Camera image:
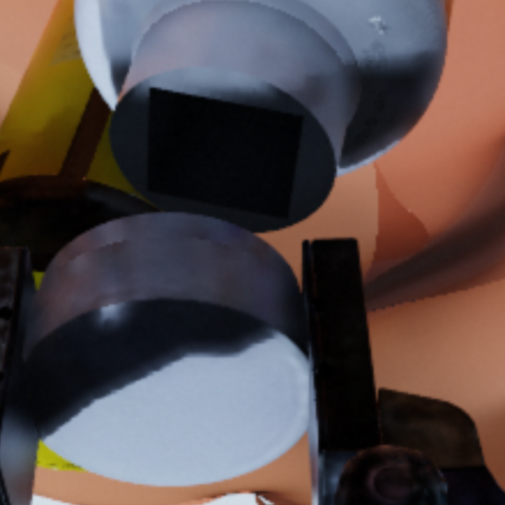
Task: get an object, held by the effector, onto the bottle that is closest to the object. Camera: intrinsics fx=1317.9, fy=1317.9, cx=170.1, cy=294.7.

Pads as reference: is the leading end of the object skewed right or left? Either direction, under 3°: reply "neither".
neither
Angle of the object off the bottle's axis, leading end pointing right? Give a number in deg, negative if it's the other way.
-12
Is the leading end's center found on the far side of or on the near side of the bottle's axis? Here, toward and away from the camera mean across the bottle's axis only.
Far side
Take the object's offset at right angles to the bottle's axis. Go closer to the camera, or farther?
Closer.
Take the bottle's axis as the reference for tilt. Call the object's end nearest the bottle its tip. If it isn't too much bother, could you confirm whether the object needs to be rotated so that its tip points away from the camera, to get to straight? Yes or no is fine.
No
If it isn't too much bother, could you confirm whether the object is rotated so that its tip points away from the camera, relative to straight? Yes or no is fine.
Yes
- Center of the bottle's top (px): (220, 155)
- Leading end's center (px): (169, 307)
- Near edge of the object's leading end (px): (194, 214)
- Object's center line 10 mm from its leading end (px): (168, 363)
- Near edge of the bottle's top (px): (246, 73)
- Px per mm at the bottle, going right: 7.2
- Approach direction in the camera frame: [0.23, -0.77, 0.60]
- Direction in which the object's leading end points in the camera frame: [0.02, -0.73, 0.68]
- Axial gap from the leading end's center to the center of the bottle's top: 17.6 mm
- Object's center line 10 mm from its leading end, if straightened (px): (152, 365)
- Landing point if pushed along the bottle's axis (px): (198, 215)
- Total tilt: 14°
